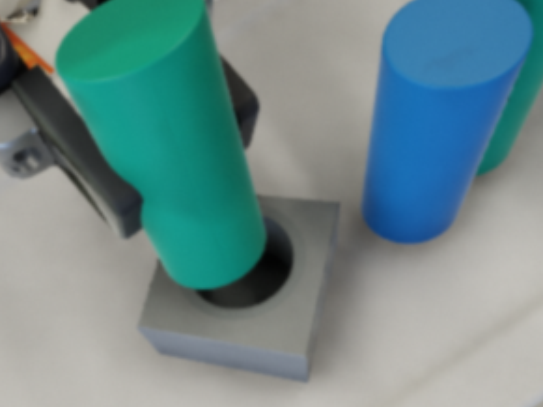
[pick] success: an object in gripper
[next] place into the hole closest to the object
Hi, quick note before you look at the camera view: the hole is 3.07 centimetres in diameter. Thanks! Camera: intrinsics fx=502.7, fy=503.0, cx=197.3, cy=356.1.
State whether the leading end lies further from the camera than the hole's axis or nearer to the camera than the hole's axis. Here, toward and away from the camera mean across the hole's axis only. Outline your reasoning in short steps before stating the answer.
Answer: Leading end at (213, 247), hole at (238, 259)
Gap along the axis ≈ 6.0 mm
Pushed straight in, it lands at (217, 257)
Its miss has a component of 8.1 px further from the camera
Scale that way ≈ 3.04 px/mm
Offset = 8.1 / 3.04 = 2.7 mm
=> further

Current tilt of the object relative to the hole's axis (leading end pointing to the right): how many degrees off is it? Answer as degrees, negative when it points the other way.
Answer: 2

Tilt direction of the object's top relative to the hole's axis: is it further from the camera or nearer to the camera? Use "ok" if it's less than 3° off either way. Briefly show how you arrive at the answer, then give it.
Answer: Leading end at (213, 247)
50 mm back along its center line: (145, 75)
If it were straight, that would be at (163, 107)
The difference has a component of 41.2 px further from the camera
At about 3.89 px/mm, that's 41.2 / 3.89 = 10.6 mm
Its top leans asin(10.6 / 50) = 12° that way, so its leading end points nearer to the camera
=> further

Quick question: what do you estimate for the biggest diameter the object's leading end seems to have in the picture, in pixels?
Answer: 107

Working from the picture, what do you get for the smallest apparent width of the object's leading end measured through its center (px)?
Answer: 77

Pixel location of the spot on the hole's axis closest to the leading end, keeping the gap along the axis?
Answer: (235, 248)
